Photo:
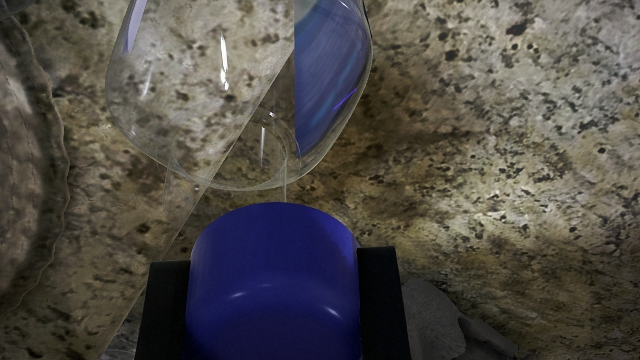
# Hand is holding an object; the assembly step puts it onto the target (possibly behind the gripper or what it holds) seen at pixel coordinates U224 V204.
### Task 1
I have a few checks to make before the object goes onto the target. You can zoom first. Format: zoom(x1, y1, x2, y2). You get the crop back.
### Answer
zoom(70, 0, 430, 360)
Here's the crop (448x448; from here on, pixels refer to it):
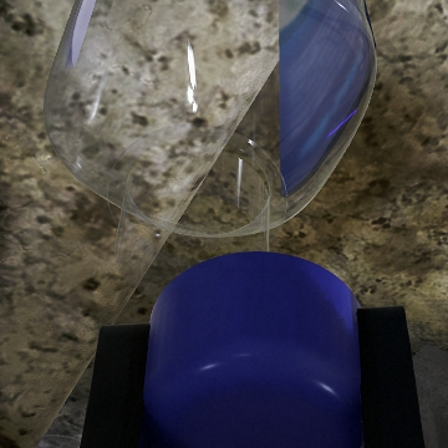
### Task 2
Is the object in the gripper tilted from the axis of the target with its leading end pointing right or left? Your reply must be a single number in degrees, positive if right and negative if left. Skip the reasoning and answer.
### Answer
-0.1
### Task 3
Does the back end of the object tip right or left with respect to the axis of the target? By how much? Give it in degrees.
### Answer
Right, 0.1°
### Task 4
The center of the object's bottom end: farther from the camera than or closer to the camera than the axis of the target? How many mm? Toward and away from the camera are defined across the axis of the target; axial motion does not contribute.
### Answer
Closer, 5 mm
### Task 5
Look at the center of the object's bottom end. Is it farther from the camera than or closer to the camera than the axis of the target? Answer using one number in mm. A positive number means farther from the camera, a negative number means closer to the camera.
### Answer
-5
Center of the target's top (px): [192, 254]
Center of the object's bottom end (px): [257, 330]
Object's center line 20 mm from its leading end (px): [255, 441]
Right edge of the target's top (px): [269, 258]
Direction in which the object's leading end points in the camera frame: [-0.03, -0.63, 0.77]
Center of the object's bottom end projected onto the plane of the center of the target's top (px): [259, 237]
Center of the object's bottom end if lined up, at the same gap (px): [182, 348]
